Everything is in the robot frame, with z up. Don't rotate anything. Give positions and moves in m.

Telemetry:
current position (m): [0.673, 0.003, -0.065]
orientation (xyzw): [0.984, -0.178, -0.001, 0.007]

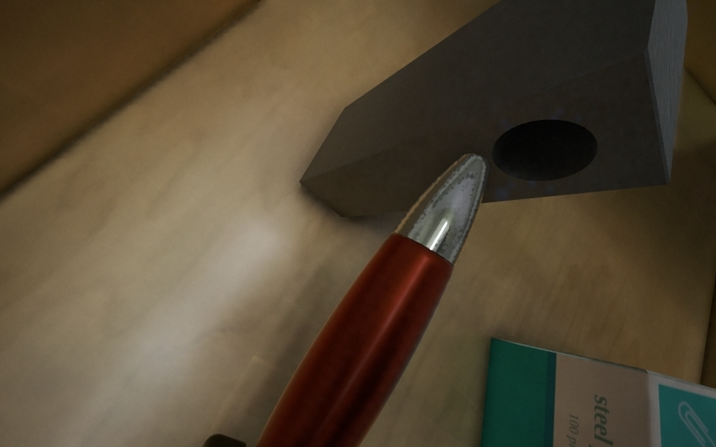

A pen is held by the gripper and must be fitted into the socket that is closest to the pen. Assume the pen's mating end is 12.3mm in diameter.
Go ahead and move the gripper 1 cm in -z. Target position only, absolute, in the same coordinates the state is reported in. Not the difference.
[0.673, 0.003, -0.075]
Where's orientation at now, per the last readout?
[0.984, -0.178, -0.001, 0.007]
